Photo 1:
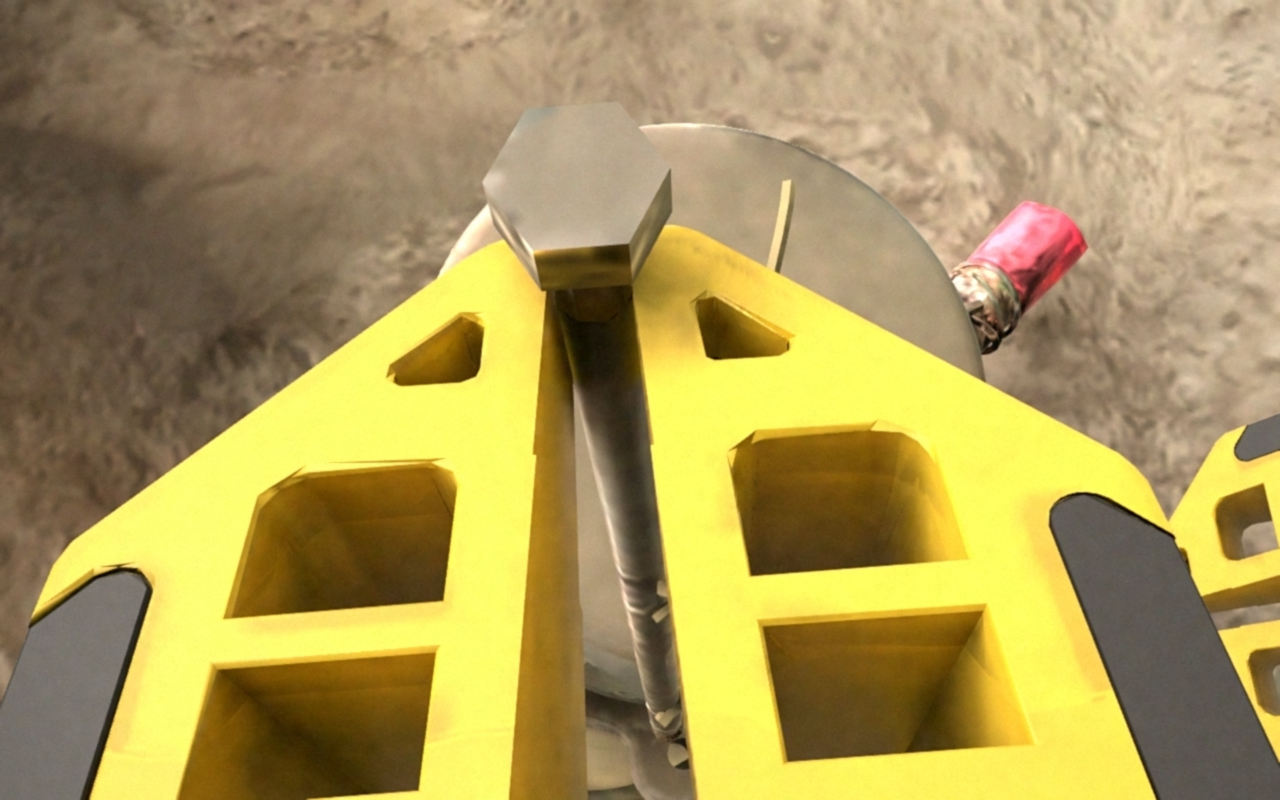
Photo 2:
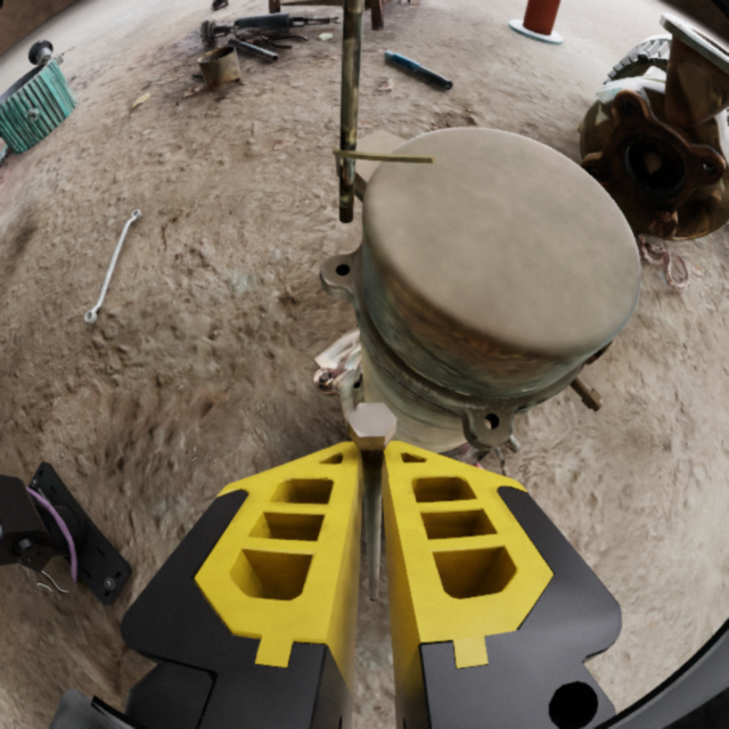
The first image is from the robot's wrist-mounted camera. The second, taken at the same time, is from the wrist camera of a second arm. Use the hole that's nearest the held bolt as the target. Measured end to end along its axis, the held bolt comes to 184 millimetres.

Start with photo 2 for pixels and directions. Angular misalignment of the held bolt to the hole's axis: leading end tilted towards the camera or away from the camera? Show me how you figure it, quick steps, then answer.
Leading end at (346, 219)
50 mm back along its center line: (350, 92)
If it were straight, that would be at (335, 104)
The difference has a component of 13.5 px away from the camera
At about 1.6 px/mm, that's 13.5 / 1.6 = 8.4 mm
Its tail end leans asin(8.4 / 50) = 10° that way, so its leading end points towards the camera
Answer: towards
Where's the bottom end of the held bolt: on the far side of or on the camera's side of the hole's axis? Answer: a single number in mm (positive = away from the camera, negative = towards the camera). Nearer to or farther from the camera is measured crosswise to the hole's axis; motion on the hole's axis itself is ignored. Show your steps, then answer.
Leading end at (346, 219), hole at (342, 270)
Gap along the axis ≈ 24.2 mm
Pushed straight in, it lands at (349, 257)
Its miss has a component of 11.7 px away from the camera
Scale that way ≈ 1.91 px/mm
Offset = 11.7 / 1.91 = 6.1 mm
Answer: 6.1
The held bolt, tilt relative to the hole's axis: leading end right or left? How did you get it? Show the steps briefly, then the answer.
Leading end at (346, 219)
50 mm back along its center line: (350, 92)
If it were straight, that would be at (335, 104)
The difference has a component of 17.0 px right
At about 3.57 px/mm, that's 17.0 / 3.57 = 4.8 mm
Its tail end leans asin(4.8 / 50) = 6° that way, so its leading end points left
Answer: left
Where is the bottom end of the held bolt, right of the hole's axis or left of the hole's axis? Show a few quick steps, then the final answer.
Leading end at (346, 219), hole at (342, 270)
Gap along the axis ≈ 24.2 mm
Pushed straight in, it lands at (349, 257)
Its miss has a component of 8.3 px right
Scale that way ≈ 2.37 px/mm
Offset = 8.3 / 2.37 = 3.5 mm
Answer: right
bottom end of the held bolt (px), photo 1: (667, 727)
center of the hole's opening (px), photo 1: (682, 753)
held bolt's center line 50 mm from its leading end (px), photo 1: (657, 666)
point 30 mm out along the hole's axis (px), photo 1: (712, 737)
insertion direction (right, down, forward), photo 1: [-0.14, 0.32, 0.94]
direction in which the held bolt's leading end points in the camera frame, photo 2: [-0.05, 0.50, 0.87]
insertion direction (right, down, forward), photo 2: [0.02, 0.34, 0.94]
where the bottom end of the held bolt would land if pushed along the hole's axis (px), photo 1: (647, 741)
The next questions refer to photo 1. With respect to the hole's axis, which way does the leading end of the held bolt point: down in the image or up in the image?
down
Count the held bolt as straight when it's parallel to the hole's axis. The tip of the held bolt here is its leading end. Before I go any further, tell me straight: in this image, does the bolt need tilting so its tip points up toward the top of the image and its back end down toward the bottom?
Yes
